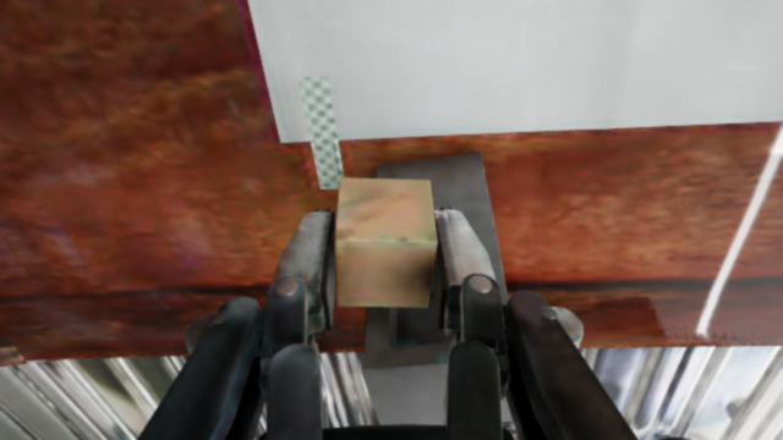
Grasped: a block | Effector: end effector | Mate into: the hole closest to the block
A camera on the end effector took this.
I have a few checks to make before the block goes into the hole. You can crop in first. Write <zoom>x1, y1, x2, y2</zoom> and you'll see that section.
<zoom>170, 70, 520, 420</zoom>
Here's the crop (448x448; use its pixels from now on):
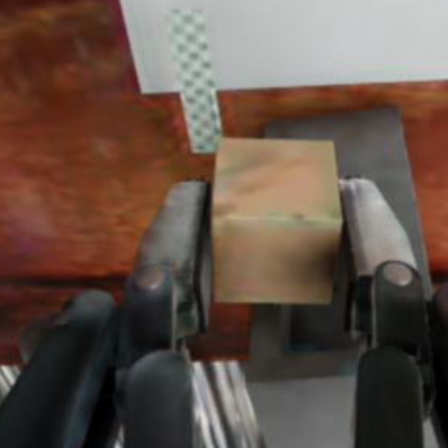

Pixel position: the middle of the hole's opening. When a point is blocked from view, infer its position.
(340, 299)

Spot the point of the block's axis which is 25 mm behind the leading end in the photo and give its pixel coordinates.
(275, 191)

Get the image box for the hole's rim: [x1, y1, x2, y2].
[279, 250, 407, 354]

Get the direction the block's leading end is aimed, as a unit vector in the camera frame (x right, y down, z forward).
[-0.05, 0.74, 0.67]

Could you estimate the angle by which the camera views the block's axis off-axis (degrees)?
43°

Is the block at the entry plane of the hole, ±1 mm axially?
no

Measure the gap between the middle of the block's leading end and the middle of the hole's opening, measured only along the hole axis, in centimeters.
1.01 cm

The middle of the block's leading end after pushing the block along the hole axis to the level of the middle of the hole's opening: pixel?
(277, 285)

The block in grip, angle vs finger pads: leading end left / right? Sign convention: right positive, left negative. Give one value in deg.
-3

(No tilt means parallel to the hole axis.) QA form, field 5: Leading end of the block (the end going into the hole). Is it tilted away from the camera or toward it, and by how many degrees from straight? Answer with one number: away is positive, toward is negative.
2°

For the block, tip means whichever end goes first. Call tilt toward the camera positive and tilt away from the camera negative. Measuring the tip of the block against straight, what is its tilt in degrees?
-2°

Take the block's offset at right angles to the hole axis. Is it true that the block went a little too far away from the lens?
Yes

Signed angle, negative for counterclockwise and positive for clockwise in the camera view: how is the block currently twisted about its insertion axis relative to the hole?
-2°

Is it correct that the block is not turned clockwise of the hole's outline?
Yes

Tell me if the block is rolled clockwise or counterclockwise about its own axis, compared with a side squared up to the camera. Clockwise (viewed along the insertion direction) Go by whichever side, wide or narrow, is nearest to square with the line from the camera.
counterclockwise

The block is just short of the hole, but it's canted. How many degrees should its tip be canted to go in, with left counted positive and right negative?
-12°

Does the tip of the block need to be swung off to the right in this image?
Yes.
